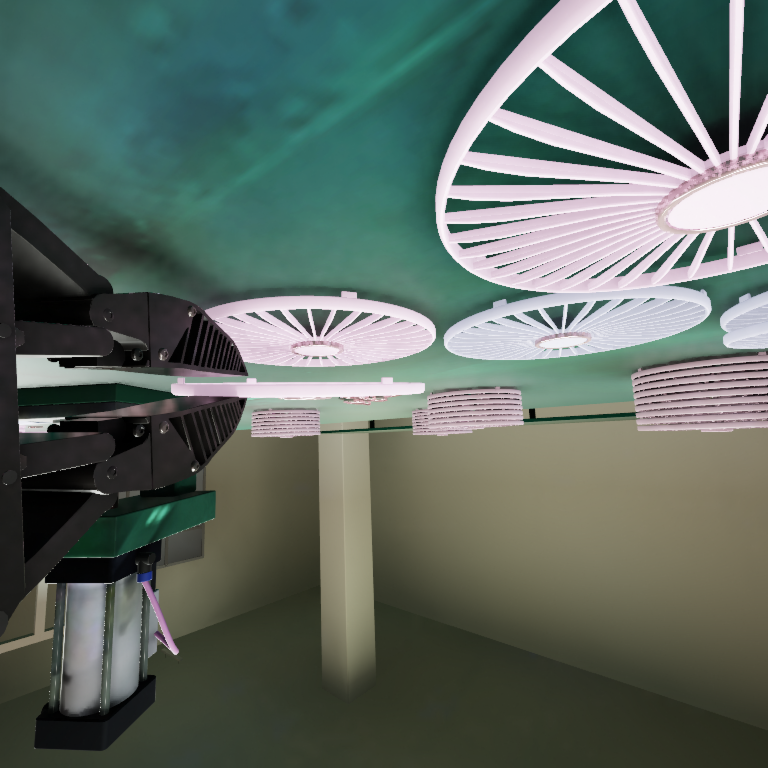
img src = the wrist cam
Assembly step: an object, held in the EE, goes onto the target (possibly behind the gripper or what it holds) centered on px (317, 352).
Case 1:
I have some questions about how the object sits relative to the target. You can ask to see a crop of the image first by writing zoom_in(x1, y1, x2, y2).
zoom_in(180, 230, 510, 560)
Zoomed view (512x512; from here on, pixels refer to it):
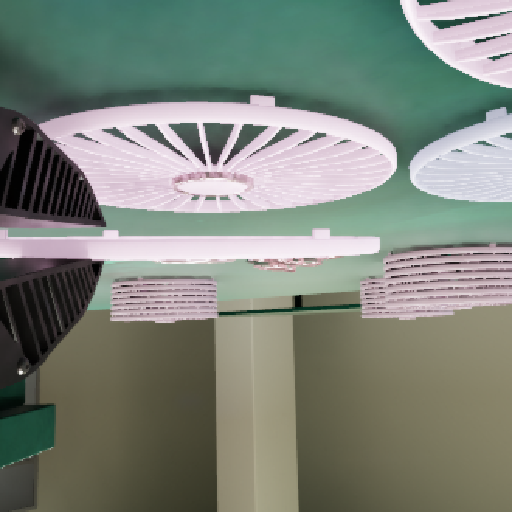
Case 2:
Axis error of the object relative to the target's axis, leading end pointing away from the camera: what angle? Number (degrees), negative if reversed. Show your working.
If it were straight, the object would be seen about 81° from end-on
It's seen about 90° from end-on
Its rear end leans 90 - 81 = 9° away from the camera, so its leading end points towards the camera
Final answer: -9
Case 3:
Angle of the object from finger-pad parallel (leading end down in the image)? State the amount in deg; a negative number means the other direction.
-89
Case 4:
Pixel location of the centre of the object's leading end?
(194,229)
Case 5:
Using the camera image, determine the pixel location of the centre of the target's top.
(212,189)
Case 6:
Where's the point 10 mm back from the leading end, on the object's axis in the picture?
(194,255)
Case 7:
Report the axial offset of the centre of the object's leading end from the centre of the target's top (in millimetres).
15.4
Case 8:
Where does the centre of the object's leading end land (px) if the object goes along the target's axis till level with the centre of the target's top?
(193,190)
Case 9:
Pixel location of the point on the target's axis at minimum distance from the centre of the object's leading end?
(213,228)
